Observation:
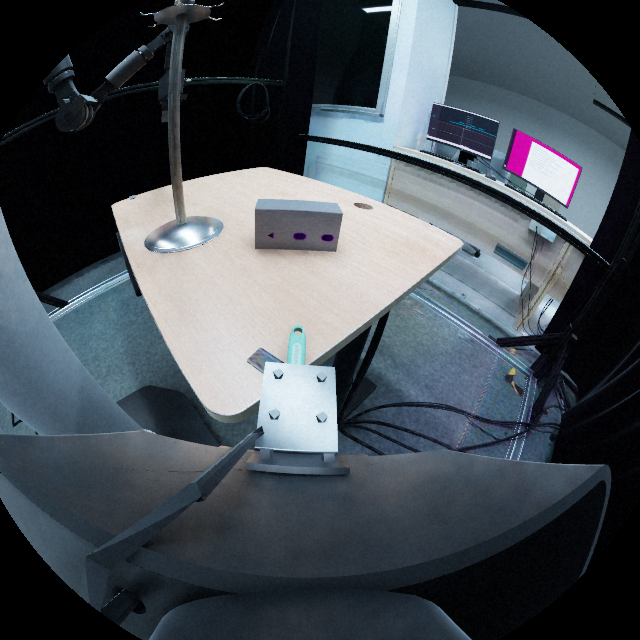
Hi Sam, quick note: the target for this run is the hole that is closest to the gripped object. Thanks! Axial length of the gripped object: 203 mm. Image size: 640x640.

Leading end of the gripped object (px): (298, 325)
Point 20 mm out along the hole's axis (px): (300, 242)

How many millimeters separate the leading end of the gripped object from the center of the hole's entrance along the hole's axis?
Unclear at this size: probably 166 to 204 mm. A closer look would settle it.
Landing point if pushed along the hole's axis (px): (292, 237)
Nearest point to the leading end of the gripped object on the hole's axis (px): (310, 323)

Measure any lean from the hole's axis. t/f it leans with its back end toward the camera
false

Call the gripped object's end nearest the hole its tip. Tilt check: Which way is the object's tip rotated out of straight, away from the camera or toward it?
The tip is rotated 8° toward the camera.

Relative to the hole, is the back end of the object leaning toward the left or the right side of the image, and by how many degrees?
Toward the left side, 7 degrees
